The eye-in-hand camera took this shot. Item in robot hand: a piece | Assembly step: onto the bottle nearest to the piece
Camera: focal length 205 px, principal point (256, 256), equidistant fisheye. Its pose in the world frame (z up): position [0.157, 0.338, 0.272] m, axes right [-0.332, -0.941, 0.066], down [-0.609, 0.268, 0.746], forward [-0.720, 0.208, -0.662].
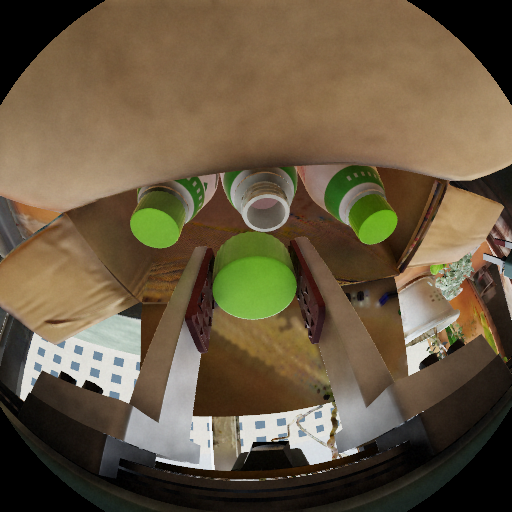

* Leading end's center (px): (252, 265)
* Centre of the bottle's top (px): (266, 214)
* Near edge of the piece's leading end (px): (247, 231)
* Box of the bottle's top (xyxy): [242, 194, 289, 231]
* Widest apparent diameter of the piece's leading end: 76 px
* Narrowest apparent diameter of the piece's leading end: 62 px
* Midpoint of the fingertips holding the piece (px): (252, 260)
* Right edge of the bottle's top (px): (289, 211)
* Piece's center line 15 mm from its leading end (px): (254, 290)
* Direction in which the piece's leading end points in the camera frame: [-0.06, -0.53, 0.84]
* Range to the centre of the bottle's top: 10.9 cm
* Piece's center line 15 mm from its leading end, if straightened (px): (255, 297)
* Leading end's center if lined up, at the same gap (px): (274, 263)
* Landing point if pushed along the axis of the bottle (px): (249, 216)

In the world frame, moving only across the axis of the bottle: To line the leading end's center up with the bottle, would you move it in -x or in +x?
-x

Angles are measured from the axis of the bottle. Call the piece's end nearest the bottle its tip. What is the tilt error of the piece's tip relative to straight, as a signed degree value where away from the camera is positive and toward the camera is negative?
+16°

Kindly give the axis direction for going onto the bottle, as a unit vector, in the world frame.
[0.00, 0.00, -1.00]

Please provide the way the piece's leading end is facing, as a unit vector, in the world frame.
[-0.26, 0.09, -0.96]

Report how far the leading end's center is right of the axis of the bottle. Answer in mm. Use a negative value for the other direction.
-9
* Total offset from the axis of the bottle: 9 mm
